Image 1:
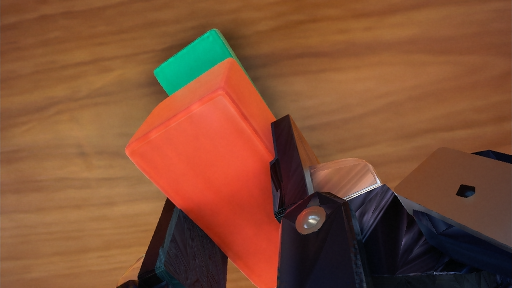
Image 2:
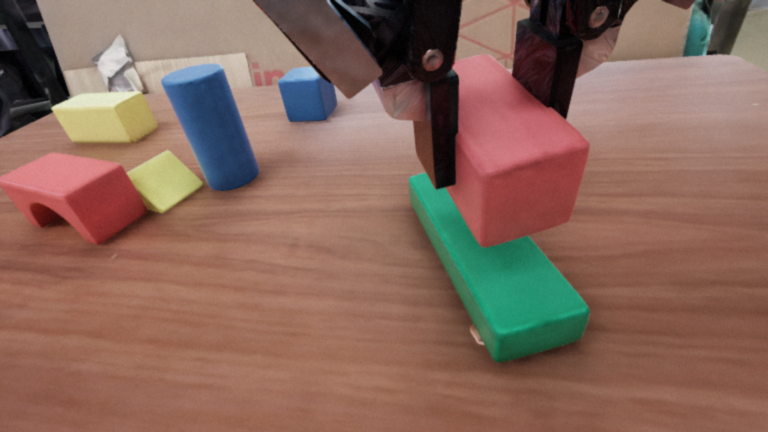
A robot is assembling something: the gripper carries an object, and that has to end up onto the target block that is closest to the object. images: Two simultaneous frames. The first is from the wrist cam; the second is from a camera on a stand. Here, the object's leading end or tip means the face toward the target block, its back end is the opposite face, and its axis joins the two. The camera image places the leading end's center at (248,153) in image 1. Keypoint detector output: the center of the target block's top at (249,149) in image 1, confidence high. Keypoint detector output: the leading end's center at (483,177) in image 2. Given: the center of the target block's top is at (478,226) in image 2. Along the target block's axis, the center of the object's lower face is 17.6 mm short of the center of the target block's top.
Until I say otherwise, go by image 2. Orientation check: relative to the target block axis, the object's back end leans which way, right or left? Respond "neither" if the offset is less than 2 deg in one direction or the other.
neither
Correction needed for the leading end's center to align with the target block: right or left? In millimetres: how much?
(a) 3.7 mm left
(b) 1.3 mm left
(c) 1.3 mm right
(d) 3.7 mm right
b
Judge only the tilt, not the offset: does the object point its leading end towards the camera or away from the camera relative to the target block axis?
away
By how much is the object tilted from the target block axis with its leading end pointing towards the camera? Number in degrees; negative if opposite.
-9.0
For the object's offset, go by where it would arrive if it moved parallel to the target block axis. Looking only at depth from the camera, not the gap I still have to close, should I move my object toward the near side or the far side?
Toward the near side.
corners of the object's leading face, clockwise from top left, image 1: (156,104), (232,52), (327,194), (260,226)
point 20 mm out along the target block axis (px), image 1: (246,171)
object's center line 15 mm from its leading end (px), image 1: (247,179)
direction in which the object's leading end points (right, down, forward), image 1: [0.00, -0.48, 0.88]
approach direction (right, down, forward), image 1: [0.03, -0.34, 0.94]
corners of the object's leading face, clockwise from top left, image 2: (417,141), (485,123), (572,224), (481,251)
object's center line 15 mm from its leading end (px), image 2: (485,141)
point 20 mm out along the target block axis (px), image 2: (479,179)
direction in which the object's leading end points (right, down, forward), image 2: [0.15, 0.69, 0.71]
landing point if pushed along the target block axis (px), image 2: (482,217)
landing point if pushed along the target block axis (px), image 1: (250,136)
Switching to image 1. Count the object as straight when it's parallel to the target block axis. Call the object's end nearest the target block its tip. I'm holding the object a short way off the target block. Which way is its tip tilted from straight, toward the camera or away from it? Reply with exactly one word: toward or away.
toward
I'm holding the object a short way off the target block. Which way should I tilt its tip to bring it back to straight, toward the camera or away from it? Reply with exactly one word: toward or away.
away
